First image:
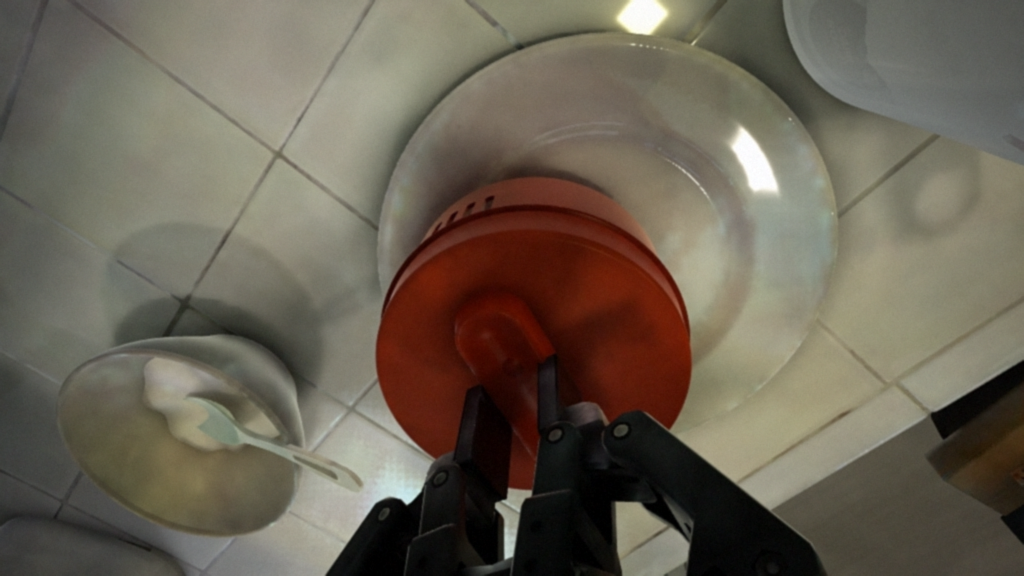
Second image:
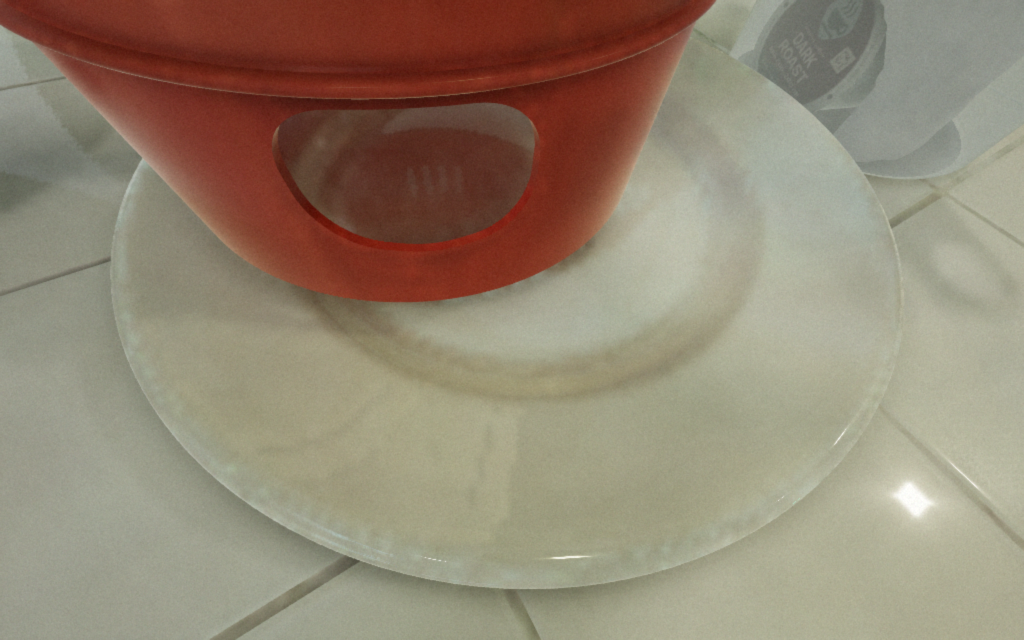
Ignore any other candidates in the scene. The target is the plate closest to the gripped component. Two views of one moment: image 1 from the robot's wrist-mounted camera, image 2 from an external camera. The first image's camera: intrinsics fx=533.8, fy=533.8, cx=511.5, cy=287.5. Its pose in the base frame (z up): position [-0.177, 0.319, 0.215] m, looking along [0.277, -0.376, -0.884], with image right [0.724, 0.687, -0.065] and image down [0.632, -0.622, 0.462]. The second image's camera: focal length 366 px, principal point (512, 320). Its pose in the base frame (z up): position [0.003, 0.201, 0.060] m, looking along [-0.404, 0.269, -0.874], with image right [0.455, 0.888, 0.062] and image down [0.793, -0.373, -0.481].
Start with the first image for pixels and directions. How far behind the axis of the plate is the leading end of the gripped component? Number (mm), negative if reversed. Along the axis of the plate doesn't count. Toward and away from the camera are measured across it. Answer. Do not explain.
3.8
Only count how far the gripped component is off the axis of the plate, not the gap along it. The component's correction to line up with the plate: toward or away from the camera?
Toward
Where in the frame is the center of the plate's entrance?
(596, 285)
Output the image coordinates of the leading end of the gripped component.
(535, 300)
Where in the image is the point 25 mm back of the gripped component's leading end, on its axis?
(533, 328)
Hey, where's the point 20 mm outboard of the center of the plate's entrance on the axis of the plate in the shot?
(599, 305)
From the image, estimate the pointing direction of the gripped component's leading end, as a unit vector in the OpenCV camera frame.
[0.07, -0.46, 0.89]
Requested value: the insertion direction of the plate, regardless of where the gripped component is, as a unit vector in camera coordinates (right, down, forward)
[0.07, -0.46, 0.88]
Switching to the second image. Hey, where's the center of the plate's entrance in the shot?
(524, 155)
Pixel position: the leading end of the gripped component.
(423, 125)
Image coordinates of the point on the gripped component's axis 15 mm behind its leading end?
(414, 68)
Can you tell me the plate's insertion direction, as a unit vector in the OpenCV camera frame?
[-0.06, 0.48, 0.87]
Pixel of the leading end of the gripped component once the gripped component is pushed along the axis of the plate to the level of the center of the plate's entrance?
(426, 142)
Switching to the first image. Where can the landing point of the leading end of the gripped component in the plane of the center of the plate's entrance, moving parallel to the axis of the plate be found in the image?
(535, 295)
